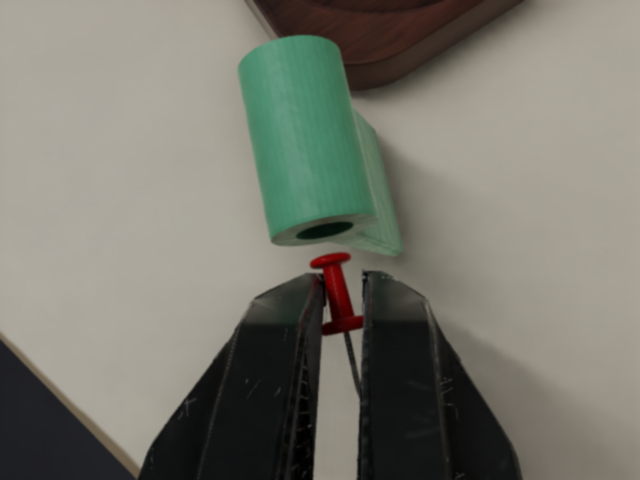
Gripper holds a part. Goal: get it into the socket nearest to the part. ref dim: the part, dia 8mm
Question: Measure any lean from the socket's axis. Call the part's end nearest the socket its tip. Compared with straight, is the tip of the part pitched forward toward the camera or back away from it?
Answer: The tip is pitched forward toward the camera.
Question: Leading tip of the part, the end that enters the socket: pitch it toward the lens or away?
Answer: Away
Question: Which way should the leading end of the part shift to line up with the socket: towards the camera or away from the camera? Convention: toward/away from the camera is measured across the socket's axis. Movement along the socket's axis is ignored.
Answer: towards
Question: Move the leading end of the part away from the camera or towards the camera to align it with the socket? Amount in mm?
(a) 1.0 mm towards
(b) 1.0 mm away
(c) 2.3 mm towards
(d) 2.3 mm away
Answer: c
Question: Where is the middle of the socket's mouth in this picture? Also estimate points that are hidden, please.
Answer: (324, 231)
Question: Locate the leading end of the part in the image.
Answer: (329, 254)
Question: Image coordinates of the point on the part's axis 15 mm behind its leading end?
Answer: (349, 345)
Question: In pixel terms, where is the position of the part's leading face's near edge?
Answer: (328, 251)
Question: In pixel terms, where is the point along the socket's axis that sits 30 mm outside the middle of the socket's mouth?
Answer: (365, 421)
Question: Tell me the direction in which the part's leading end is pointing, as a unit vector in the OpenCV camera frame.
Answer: [-0.21, -0.97, 0.15]
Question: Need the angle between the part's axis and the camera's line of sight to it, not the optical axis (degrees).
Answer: 83.1
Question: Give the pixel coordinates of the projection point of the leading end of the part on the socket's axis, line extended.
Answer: (329, 251)
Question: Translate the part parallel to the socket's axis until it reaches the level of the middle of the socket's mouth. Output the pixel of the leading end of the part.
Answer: (324, 234)
